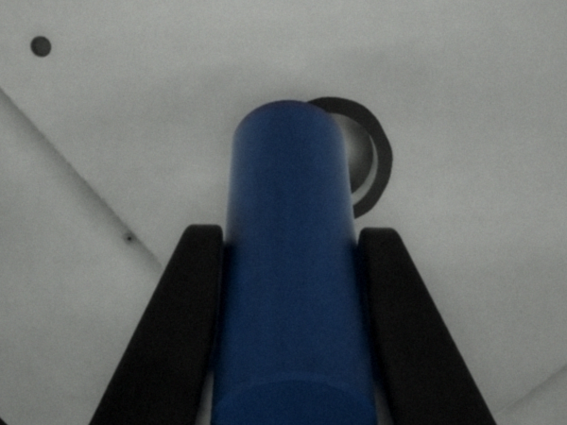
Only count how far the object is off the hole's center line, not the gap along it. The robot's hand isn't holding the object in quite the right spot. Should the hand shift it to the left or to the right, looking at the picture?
It should shift it to the right.
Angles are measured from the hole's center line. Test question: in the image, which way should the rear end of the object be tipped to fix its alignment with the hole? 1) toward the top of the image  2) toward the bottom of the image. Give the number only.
1
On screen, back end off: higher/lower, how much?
Lower, 23.3°
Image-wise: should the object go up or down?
Down
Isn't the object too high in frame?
Yes
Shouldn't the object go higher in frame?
No
